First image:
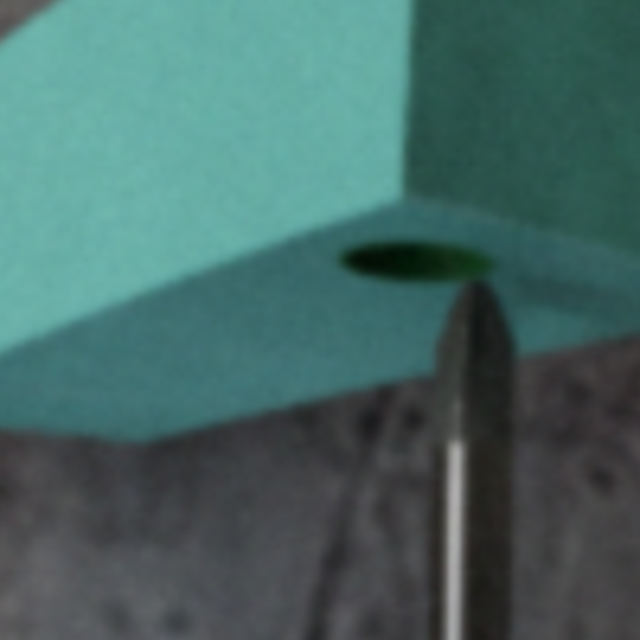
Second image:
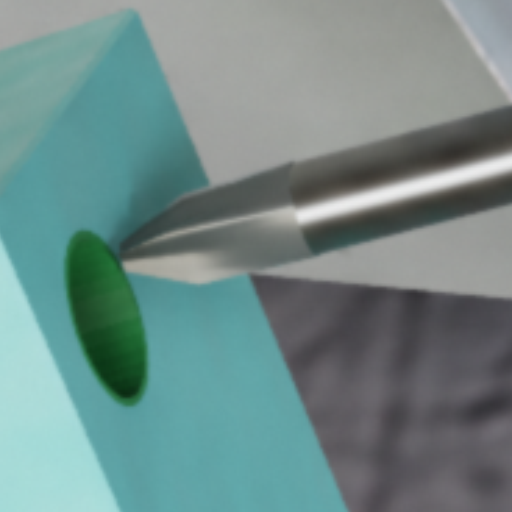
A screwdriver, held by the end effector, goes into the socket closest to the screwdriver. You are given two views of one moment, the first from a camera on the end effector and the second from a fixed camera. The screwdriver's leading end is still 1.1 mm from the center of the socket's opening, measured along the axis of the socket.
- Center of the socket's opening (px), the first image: (416, 262)
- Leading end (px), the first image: (476, 281)
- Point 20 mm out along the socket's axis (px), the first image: (403, 537)
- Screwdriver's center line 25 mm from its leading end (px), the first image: (470, 627)
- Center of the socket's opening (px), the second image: (107, 318)
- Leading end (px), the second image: (122, 257)
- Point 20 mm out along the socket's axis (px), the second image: (404, 228)
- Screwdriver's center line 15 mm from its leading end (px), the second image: (352, 196)
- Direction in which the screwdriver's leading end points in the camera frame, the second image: [-0.94, 0.22, 0.26]
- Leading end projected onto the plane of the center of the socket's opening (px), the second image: (106, 262)
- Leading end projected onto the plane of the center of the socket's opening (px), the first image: (477, 266)

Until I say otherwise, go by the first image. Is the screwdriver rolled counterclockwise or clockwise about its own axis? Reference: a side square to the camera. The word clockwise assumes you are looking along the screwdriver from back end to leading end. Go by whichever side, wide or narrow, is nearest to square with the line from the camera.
Clockwise

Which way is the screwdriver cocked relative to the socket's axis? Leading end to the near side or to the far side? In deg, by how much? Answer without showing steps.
Near side, 6°

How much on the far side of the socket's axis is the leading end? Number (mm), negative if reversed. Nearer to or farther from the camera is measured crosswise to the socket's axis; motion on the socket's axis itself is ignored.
0

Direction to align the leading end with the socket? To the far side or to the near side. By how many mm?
0 mm

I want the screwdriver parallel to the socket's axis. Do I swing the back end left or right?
Left

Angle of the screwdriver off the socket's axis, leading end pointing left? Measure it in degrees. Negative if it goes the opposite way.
2

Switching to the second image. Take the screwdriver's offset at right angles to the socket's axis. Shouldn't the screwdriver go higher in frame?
No

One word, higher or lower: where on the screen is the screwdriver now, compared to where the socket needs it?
higher

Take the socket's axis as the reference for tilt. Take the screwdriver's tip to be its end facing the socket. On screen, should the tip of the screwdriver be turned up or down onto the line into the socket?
down

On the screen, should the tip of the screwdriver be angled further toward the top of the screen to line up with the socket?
No
